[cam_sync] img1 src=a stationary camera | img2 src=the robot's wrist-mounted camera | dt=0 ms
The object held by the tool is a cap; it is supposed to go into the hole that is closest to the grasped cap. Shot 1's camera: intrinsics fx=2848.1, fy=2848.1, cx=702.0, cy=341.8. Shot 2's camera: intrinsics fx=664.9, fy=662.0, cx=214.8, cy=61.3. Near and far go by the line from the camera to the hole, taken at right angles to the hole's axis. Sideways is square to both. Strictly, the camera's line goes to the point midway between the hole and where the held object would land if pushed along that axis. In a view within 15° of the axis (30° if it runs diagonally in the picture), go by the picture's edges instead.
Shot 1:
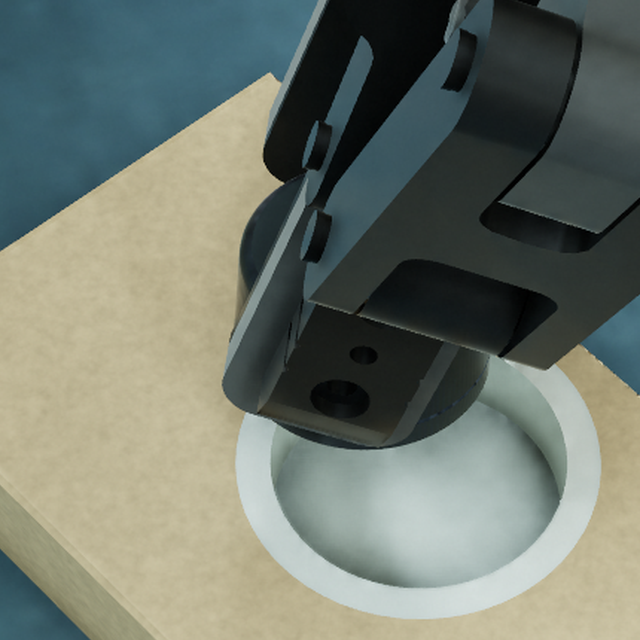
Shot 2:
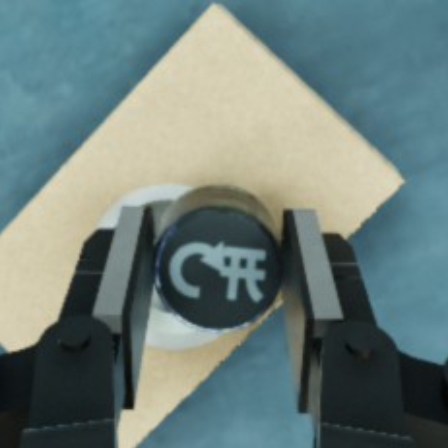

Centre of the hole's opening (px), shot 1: (419, 459)
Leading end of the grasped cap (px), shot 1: (363, 353)
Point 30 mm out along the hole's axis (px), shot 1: (426, 314)
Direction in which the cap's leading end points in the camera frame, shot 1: [-0.11, 0.65, 0.75]
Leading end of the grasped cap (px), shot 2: (218, 243)
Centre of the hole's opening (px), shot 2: (170, 267)
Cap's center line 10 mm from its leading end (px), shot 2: (217, 257)
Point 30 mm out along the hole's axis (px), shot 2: (143, 318)
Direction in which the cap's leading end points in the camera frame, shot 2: [0.02, -0.06, 1.00]
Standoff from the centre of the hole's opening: 3 mm
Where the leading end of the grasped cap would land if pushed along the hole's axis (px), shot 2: (219, 239)
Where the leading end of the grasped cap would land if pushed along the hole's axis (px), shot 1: (363, 366)

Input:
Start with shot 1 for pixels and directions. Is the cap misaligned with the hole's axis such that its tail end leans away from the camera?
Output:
Yes

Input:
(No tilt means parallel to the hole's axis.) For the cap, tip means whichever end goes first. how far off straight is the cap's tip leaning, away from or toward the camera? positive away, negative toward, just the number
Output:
-6°

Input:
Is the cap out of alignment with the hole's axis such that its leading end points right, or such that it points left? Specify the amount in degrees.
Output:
0°

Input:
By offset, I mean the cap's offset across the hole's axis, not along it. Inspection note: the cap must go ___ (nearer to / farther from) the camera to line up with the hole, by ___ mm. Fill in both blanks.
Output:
Nearer to, 13 mm
